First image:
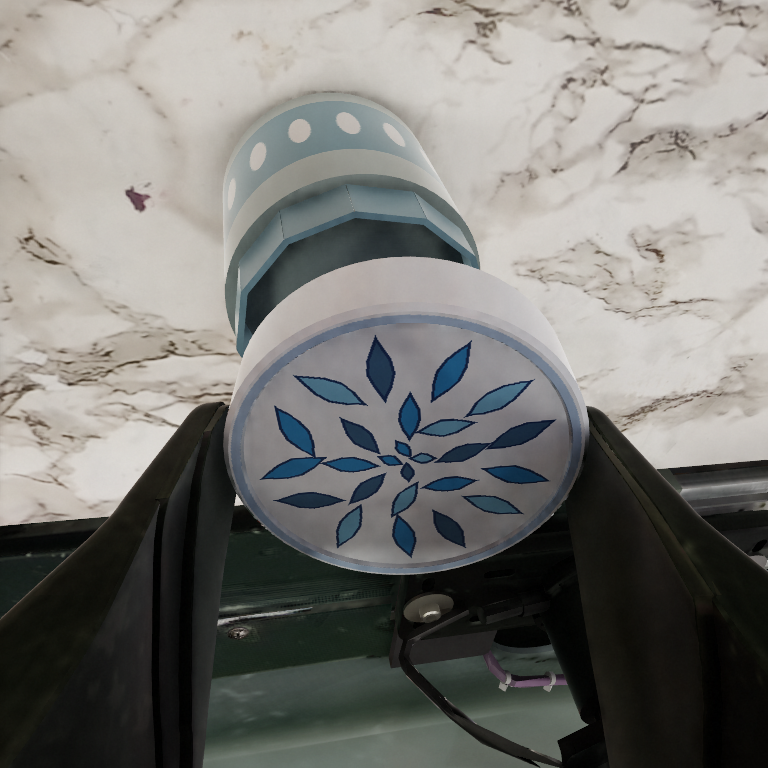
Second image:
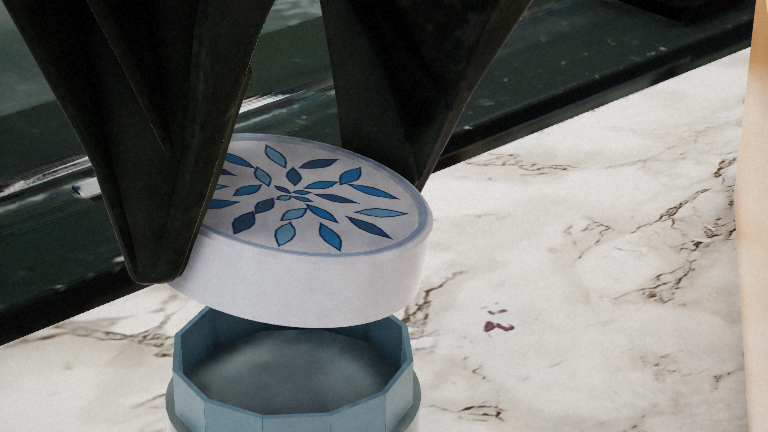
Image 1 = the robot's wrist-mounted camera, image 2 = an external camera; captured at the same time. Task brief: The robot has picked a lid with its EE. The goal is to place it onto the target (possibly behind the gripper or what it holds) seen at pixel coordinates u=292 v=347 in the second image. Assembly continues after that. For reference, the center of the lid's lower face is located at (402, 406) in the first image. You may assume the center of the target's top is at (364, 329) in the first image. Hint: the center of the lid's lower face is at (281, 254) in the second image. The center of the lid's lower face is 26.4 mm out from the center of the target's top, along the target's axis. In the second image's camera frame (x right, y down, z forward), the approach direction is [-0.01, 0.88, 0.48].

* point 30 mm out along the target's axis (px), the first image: (391, 422)
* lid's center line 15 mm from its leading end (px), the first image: (406, 459)
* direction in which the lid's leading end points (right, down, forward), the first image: [-0.02, -0.60, 0.80]
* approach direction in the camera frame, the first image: [-0.19, -0.65, 0.73]
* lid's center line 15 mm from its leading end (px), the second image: (291, 195)
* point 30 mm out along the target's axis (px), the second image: (290, 235)
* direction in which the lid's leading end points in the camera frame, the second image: [-0.18, 0.89, 0.42]
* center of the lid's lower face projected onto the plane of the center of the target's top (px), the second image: (284, 352)
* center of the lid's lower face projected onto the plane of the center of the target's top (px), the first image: (378, 326)

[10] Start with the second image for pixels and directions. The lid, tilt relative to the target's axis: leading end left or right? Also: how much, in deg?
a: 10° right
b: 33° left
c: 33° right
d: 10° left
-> d

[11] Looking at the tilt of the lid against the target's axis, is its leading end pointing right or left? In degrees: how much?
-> left, 10°

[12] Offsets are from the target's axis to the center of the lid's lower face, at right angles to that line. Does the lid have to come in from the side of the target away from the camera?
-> No

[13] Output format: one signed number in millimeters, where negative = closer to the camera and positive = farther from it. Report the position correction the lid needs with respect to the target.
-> 2.3

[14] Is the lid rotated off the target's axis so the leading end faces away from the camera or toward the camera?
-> toward

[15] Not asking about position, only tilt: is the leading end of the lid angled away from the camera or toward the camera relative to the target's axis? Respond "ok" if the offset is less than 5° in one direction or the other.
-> ok

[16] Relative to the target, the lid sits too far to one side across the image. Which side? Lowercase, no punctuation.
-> left

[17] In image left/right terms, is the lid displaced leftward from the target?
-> Yes

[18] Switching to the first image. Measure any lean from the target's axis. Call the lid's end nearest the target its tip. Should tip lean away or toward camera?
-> toward
